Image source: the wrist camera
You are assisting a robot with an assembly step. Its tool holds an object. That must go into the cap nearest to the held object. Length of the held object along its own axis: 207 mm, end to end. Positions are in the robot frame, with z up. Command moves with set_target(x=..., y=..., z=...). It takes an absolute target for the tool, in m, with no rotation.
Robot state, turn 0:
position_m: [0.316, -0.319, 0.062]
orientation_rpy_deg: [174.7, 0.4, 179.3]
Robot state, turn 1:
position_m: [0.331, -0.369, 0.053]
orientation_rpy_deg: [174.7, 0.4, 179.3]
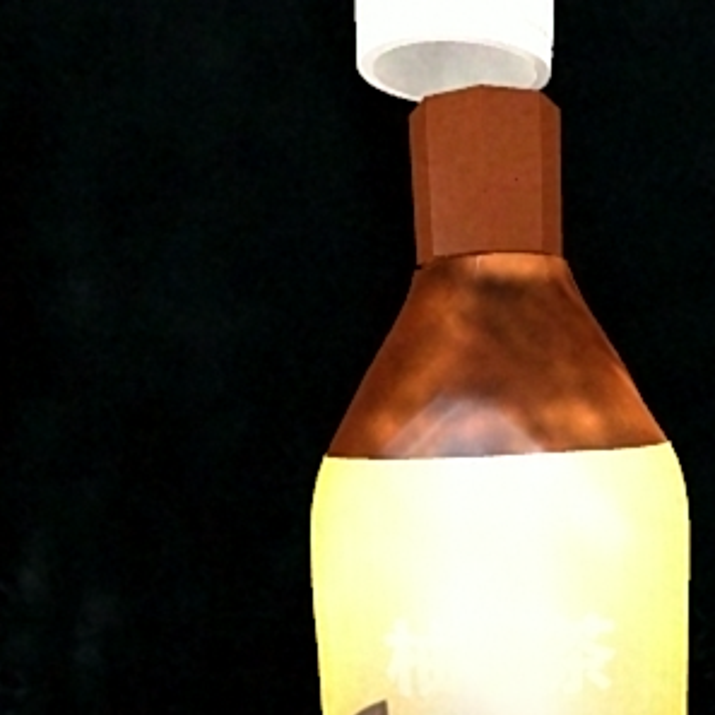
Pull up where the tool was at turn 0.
[0.316, -0.319, 0.062]

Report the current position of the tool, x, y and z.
[0.331, -0.369, 0.053]
